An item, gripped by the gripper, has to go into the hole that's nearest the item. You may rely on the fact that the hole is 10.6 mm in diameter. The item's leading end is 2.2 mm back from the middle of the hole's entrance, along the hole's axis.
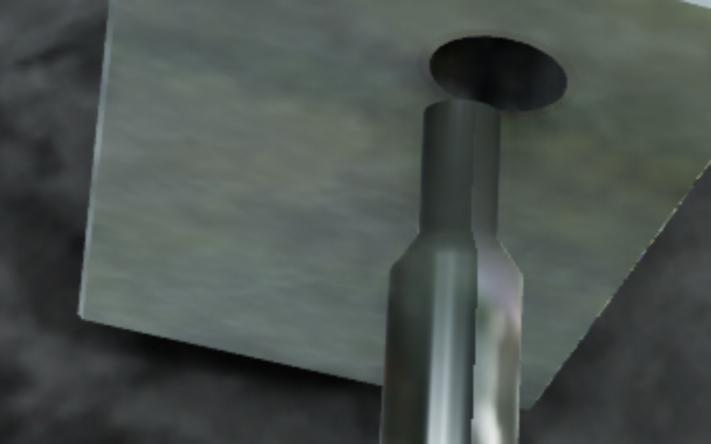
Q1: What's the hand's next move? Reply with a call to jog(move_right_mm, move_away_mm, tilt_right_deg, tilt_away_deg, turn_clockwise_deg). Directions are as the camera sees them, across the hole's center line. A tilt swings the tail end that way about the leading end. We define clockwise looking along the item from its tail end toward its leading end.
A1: jog(2.2, -3.1, -7, -7, 0)
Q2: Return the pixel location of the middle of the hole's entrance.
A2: (498, 75)
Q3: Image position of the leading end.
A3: (462, 115)
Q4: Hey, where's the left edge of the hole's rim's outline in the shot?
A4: (429, 62)
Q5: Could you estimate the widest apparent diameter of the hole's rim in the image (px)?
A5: 140
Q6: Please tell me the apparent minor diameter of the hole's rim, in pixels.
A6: 73
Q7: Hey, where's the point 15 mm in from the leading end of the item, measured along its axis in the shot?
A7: (454, 301)
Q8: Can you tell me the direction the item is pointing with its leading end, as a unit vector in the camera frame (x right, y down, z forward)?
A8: [0.02, -0.94, 0.33]
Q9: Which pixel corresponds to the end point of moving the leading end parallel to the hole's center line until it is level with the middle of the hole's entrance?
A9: (466, 90)
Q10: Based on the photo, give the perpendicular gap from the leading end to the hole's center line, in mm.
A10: 3.8
